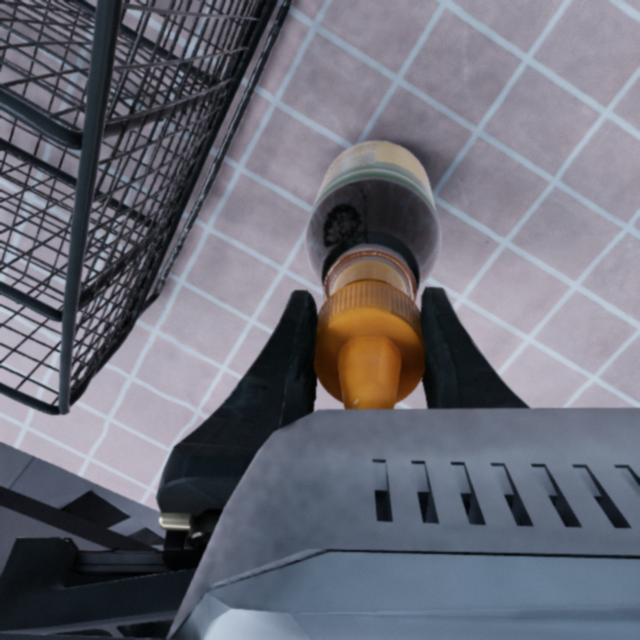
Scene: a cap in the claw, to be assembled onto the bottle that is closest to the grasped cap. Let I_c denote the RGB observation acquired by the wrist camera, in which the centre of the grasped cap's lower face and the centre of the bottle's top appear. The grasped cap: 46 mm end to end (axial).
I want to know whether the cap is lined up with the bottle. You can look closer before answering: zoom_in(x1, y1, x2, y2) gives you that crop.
zoom_in(220, 210, 500, 490)
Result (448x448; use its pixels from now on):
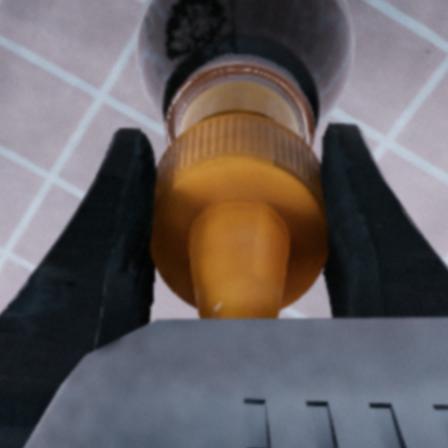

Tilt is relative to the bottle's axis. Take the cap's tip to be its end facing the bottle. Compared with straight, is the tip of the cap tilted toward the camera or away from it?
The tip is tilted 4° away from the camera.

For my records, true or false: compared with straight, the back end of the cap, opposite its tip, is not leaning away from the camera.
True

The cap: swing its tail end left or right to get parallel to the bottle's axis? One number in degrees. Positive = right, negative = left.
-1

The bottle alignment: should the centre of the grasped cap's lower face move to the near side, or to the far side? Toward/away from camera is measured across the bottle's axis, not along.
far side

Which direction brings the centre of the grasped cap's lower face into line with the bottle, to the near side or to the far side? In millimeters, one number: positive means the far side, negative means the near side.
+2

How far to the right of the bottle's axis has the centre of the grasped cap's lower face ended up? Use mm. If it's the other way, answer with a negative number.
+1
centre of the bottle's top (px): [237, 169]
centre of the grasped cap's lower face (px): [238, 195]
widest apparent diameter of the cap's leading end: 175 px
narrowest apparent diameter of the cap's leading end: 160 px
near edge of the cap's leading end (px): [243, 112]
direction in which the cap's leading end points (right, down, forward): [0.08, -0.37, 0.92]
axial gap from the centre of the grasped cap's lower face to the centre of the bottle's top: 14 mm
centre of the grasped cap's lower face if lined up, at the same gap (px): [235, 202]
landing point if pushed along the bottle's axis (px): [240, 163]
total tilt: 4°
